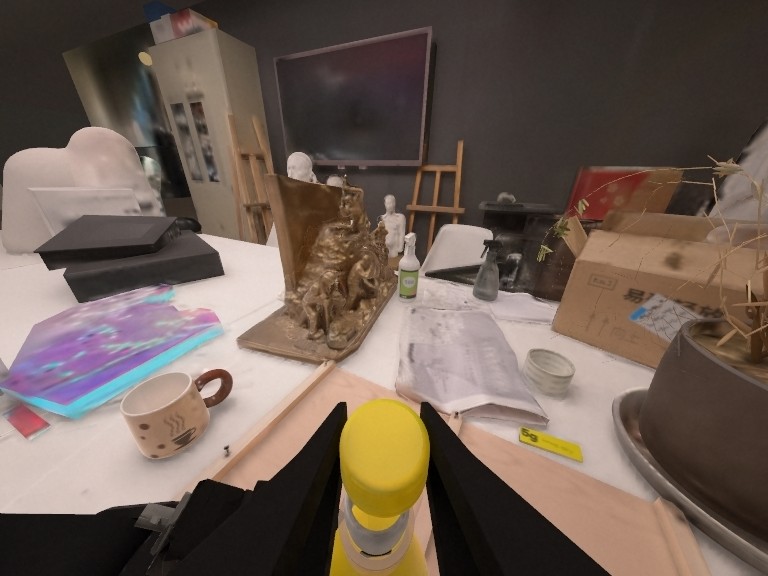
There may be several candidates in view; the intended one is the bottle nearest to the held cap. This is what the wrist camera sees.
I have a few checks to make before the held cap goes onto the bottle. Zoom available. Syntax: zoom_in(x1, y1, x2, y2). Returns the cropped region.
zoom_in(290, 380, 480, 570)
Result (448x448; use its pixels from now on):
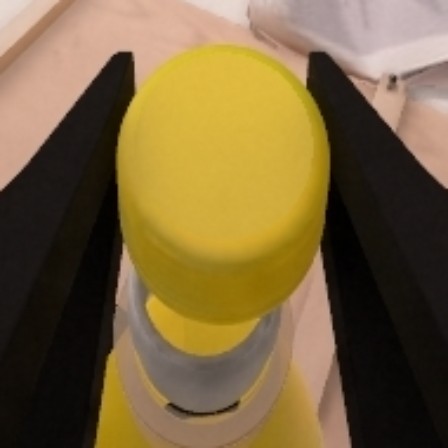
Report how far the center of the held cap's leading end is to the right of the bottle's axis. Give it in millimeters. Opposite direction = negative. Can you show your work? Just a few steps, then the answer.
Leading end at (222, 195), bottle at (204, 271)
Gap along the axis ≈ 21.4 mm
Pushed straight on, it lands at (219, 271)
Its miss has a component of 14.9 px right
Scale that way ≈ 5.86 px/mm
Offset = 14.9 / 5.86 = 2.5 mm
Answer: 2.5
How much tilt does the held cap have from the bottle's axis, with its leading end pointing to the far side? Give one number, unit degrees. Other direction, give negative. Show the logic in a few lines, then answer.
If it were straight, the held cap would be seen about 30° from end-on
It's seen about 23° from end-on
Its upper end leans 30 - 23 = 7° to the near side, so its leading end points to the far side
Answer: 7
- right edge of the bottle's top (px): (279, 273)
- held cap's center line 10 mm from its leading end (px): (222, 163)
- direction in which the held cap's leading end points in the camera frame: [-0.01, 0.85, 0.53]
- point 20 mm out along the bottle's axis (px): (205, 200)
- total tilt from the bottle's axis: 7°
